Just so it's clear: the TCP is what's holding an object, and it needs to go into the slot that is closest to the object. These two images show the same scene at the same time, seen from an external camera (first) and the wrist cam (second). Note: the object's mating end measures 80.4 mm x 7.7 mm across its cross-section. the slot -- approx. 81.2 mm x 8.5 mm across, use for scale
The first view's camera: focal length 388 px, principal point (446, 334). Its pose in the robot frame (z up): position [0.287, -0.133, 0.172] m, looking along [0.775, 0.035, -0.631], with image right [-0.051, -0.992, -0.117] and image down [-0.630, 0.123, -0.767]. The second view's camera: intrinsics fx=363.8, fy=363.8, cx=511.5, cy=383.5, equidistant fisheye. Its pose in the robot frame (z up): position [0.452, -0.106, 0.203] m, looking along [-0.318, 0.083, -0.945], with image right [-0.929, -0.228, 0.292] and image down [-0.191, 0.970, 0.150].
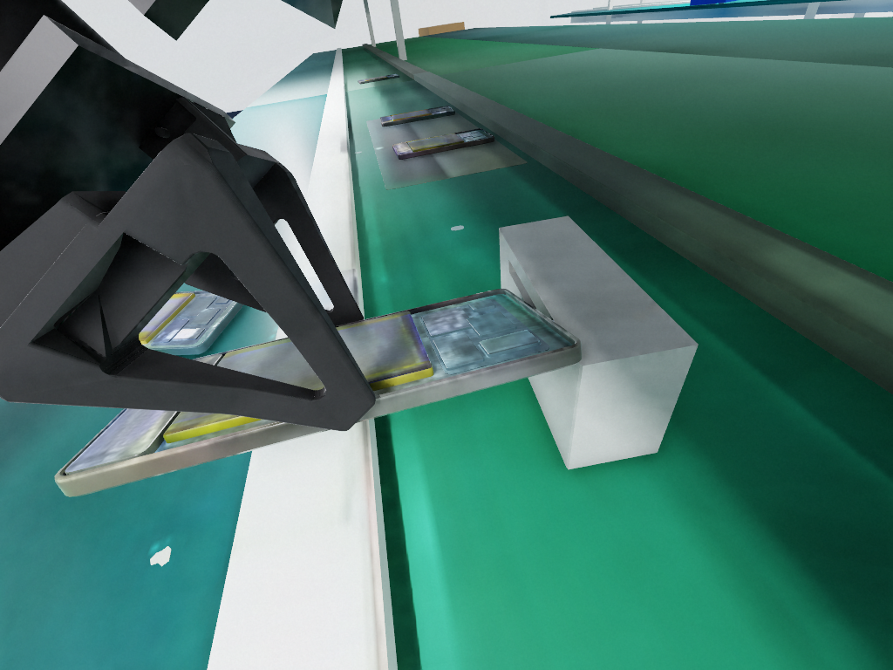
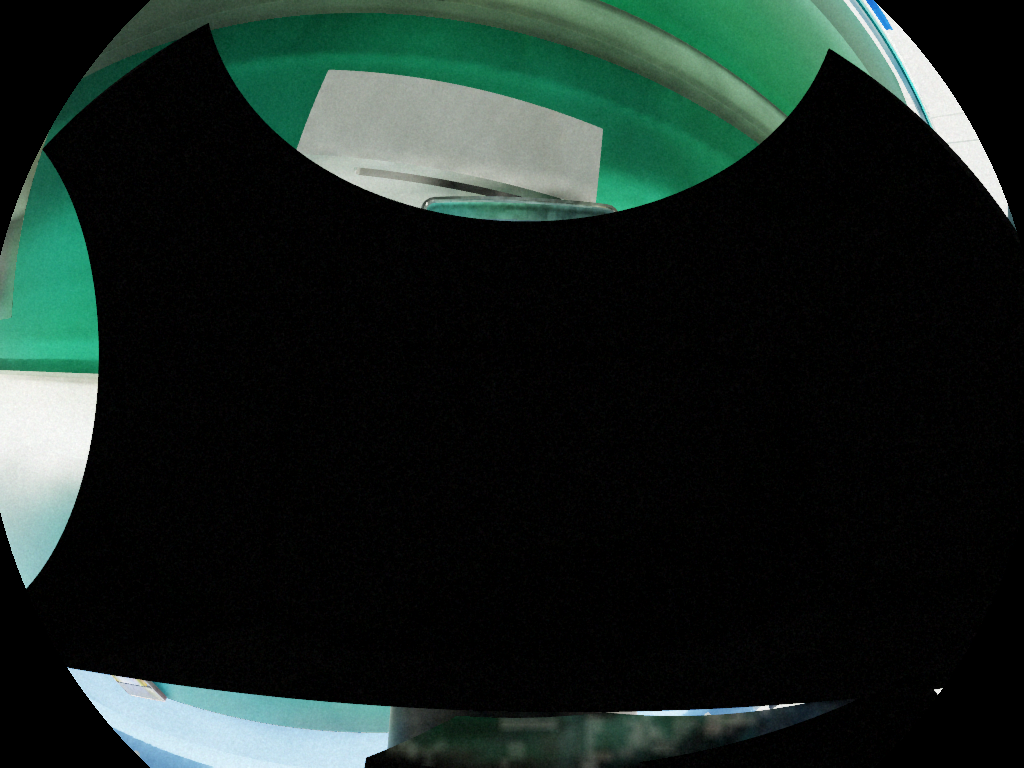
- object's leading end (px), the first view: (538, 317)
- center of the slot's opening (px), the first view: (529, 302)
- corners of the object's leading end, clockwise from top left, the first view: (506, 287), (585, 341), (585, 361), (508, 301)
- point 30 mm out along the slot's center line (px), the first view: (472, 313)
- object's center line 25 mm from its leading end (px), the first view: (483, 330)
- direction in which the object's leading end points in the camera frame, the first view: [0.96, -0.23, 0.13]
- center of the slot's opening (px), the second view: (447, 184)
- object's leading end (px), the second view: (521, 199)
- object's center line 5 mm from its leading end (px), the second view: (521, 210)
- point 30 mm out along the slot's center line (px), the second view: (434, 249)
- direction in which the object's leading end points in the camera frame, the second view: [0.04, -0.99, -0.13]
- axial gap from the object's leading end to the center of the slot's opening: 5.4 mm
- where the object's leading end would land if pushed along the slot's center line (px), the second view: (523, 188)
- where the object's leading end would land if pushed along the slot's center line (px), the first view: (550, 314)
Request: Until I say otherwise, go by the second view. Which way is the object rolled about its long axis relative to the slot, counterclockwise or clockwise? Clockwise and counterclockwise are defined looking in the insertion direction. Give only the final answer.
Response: counterclockwise
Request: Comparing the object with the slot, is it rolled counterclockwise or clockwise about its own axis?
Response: counterclockwise
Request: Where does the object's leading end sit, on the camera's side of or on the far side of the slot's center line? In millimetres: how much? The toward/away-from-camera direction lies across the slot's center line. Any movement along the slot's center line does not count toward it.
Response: 9.0 mm to the camera's side
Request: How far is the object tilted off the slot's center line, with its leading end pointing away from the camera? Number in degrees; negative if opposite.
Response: 0.0
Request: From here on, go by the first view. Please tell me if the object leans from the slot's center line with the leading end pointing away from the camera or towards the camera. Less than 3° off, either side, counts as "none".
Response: away
